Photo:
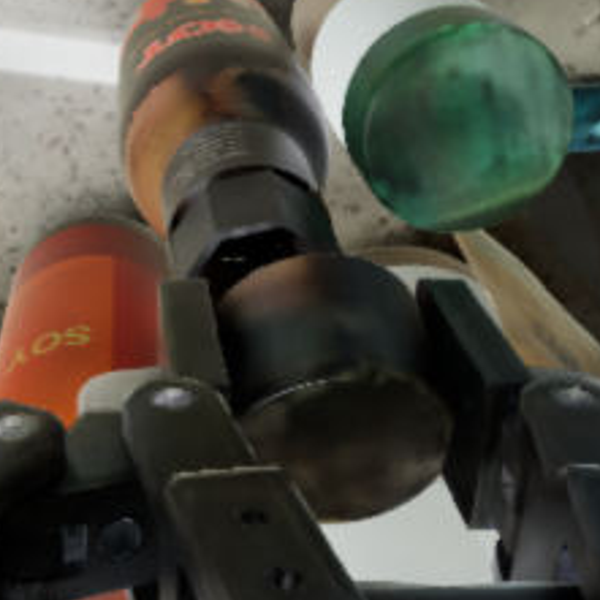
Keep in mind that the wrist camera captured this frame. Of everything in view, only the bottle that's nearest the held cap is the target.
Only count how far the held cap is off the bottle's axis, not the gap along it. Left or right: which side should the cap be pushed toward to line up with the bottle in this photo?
left
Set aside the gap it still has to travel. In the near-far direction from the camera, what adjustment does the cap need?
Move it nearer the camera.
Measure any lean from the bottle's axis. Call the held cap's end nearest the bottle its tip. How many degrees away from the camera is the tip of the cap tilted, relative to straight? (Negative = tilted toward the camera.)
-14.8°
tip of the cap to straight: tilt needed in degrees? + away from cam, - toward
+14.8°
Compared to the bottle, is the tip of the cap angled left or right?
Right.
